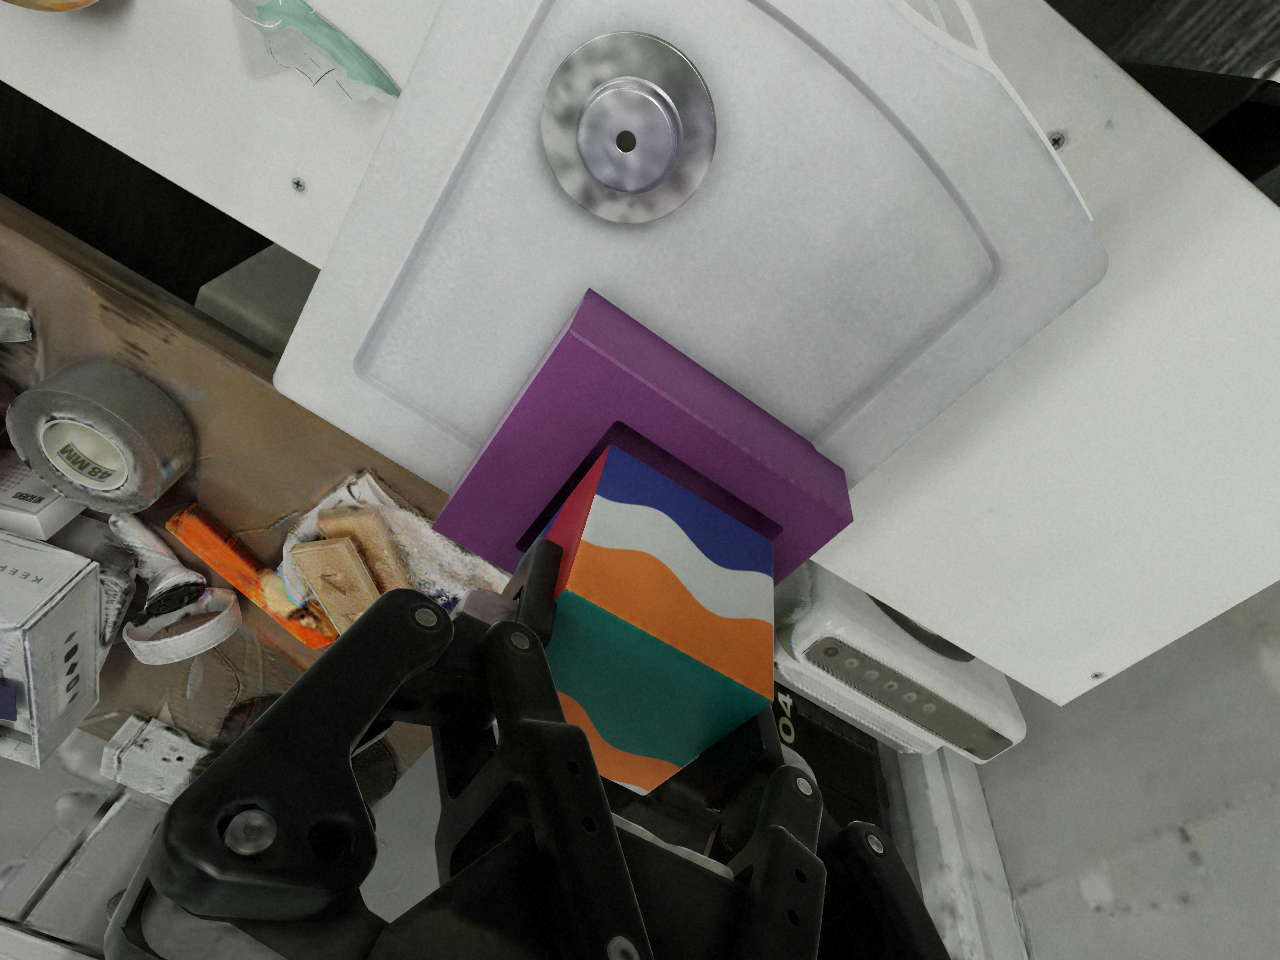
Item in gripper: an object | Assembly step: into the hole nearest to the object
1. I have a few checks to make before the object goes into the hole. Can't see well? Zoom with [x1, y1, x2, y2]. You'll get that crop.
[380, 310, 950, 880]
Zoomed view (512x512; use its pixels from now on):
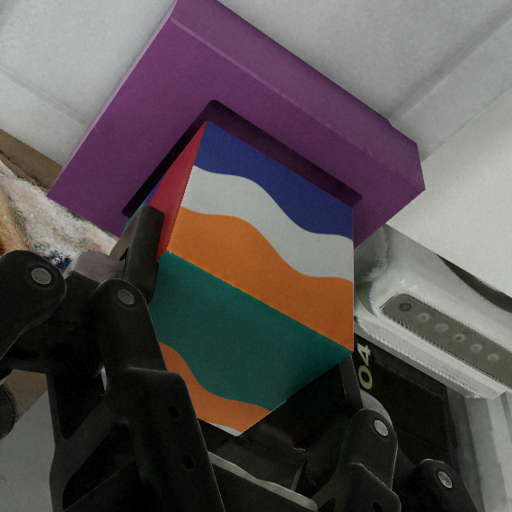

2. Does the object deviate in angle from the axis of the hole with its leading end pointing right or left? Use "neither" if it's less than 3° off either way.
neither

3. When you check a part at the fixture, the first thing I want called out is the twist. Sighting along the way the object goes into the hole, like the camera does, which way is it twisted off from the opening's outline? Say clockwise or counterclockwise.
counterclockwise

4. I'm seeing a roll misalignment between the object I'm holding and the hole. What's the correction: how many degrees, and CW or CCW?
2° CW

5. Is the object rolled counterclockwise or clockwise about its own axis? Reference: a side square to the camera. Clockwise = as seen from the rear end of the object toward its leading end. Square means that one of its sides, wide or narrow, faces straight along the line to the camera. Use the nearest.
clockwise

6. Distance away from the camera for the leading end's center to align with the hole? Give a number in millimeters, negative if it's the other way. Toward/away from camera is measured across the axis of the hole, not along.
3.4

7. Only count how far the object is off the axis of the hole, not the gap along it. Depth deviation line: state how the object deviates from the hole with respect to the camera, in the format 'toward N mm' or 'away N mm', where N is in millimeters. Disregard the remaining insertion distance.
toward 3.4 mm

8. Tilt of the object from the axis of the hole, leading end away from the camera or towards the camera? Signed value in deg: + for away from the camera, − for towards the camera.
-1

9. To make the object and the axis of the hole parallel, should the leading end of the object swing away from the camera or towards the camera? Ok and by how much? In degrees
away, 1°

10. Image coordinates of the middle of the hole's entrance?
[237, 205]

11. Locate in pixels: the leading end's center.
[235, 215]

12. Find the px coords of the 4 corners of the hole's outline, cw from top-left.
[212, 97], [364, 196], [257, 292], [119, 212]

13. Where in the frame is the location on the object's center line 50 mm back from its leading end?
[210, 336]

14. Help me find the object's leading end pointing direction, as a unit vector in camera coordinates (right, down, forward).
[0.14, -0.59, 0.79]

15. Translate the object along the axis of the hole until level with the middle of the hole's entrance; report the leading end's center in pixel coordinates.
[238, 197]

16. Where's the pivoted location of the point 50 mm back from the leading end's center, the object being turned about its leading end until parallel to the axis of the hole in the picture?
[213, 333]
